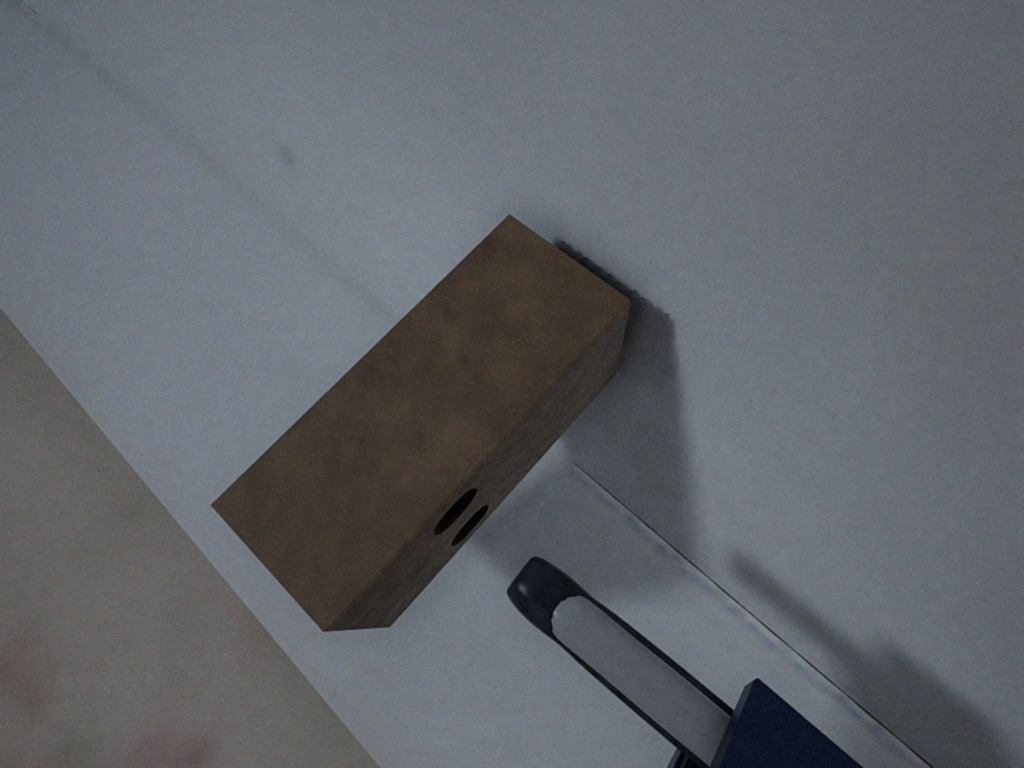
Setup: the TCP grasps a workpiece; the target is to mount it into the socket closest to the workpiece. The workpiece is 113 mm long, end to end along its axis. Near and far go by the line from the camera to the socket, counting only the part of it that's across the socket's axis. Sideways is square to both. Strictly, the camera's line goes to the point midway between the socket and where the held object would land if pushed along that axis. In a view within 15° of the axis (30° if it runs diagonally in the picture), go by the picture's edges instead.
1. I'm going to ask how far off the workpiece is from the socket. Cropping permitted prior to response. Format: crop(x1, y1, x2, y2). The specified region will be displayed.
crop(310, 400, 660, 750)
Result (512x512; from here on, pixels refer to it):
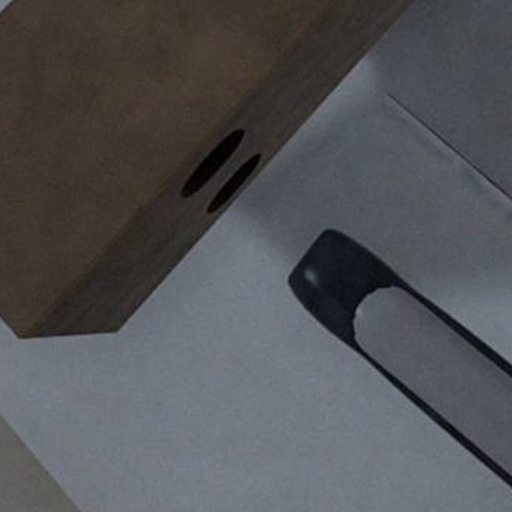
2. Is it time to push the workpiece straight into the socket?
Not yet. Swing the workpiece's rear end 3° down in the image and 2° toward the camera, pivoting on its leading end. Then slide it straight in.
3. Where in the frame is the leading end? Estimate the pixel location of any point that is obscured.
(306, 253)
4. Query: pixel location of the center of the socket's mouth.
(213, 163)
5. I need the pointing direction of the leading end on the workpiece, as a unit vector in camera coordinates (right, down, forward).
[-0.78, -0.58, 0.25]
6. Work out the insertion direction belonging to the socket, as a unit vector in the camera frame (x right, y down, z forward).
[-0.74, -0.61, 0.30]
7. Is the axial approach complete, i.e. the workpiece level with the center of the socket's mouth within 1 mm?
No
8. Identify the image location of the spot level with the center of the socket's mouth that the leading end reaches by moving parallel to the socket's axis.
(212, 164)
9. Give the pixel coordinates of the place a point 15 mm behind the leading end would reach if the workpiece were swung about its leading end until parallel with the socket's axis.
(399, 341)
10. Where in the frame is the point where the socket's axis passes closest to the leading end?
(307, 252)
